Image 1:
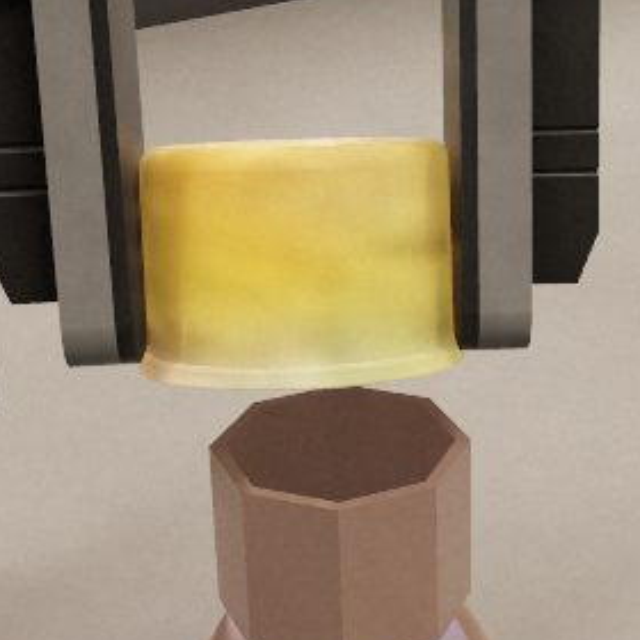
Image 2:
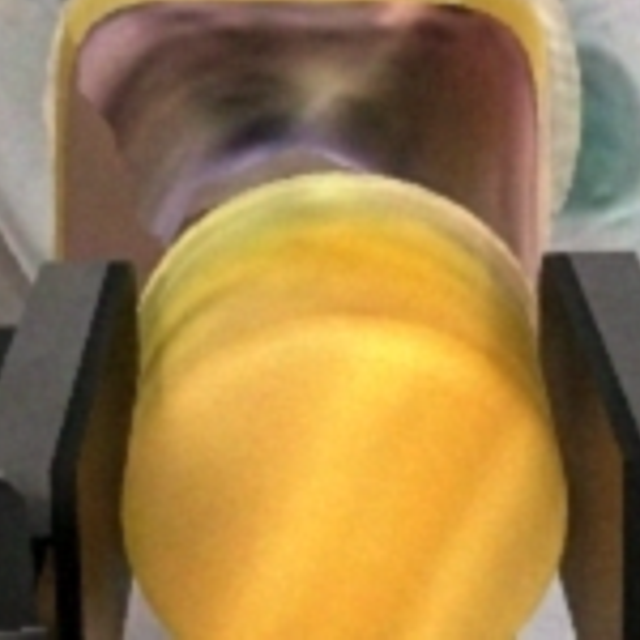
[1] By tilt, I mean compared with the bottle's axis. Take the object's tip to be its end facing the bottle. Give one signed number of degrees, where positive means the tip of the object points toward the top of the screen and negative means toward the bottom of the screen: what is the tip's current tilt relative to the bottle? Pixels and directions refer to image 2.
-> 17

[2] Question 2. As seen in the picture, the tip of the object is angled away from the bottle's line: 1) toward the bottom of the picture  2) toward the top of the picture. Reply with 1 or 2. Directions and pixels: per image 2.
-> 2

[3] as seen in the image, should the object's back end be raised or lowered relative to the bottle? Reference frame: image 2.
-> it should be raised.

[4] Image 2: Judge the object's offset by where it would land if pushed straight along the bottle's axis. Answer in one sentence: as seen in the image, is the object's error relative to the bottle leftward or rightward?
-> Its error is rightward.

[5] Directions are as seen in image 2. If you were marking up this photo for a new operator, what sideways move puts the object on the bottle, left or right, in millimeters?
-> Left, 4 mm

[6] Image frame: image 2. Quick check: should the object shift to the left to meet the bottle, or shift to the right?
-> It should shift to the left.
